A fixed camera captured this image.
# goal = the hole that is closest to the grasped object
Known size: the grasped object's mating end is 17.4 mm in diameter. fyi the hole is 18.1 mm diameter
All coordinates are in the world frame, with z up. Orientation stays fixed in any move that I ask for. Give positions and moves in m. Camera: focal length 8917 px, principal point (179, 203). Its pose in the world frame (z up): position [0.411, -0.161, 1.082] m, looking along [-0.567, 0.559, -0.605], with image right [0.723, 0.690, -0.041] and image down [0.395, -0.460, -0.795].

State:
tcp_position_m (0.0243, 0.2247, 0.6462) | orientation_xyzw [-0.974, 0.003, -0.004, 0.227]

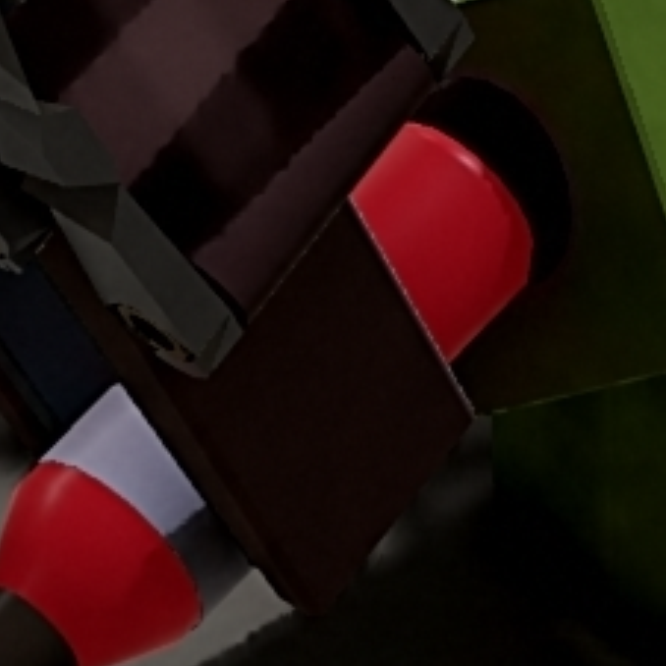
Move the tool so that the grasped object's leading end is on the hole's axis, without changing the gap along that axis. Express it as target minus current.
(-0.0004, -0.0001, -0.0006)
